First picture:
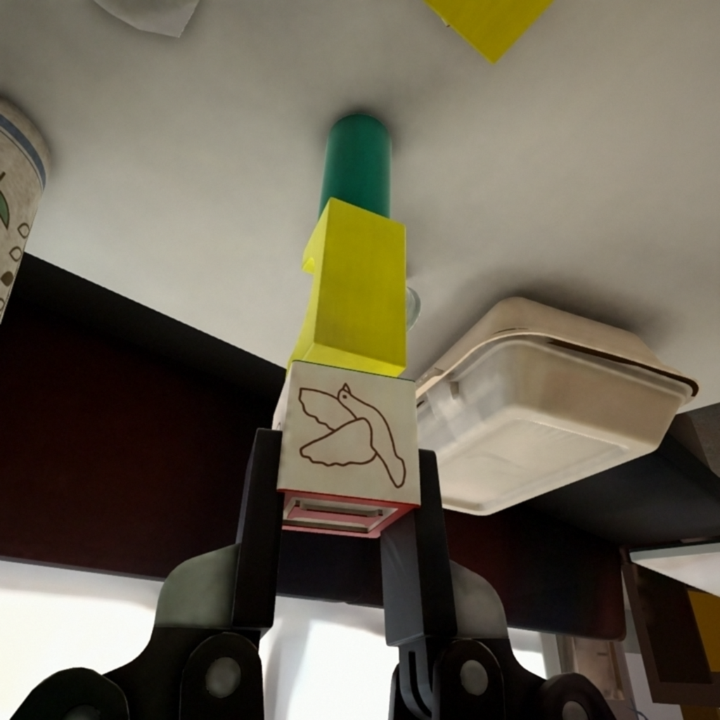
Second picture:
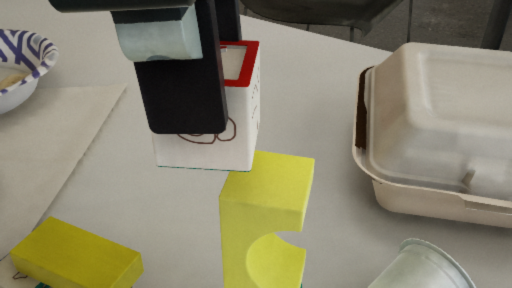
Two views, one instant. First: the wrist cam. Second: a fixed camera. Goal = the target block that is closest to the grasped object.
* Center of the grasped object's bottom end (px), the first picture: (340, 399)
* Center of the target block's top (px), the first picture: (342, 378)
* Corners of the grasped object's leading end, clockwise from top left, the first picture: (292, 358), (416, 380), (377, 430), (273, 415)
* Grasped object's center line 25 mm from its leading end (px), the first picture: (335, 496)
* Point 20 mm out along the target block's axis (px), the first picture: (339, 439)
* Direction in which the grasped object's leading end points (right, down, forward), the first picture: [0.02, -0.84, 0.54]
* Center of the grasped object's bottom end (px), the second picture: (211, 141)
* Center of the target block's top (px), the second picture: (268, 176)
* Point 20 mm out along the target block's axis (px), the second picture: (270, 130)
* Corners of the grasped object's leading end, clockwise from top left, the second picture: (177, 115), (260, 119), (250, 172), (155, 166)
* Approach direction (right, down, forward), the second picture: [-0.01, 0.80, 0.59]
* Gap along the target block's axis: 17.3 mm
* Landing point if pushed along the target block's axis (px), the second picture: (213, 181)
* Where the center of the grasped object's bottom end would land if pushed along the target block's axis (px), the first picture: (343, 342)

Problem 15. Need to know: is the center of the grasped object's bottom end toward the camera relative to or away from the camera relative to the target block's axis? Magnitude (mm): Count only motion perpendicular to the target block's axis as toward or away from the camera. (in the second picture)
Toward, 2.2 mm

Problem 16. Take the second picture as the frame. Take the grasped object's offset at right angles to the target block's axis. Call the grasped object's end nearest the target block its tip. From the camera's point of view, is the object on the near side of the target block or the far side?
The near side.

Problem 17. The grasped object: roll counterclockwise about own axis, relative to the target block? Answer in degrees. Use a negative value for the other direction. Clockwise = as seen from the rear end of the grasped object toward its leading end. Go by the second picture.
+7.3

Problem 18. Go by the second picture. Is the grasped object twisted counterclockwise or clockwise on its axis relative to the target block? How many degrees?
Counterclockwise, 7.3°

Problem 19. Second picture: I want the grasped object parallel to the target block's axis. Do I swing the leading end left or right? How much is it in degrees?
Left, 1.0°
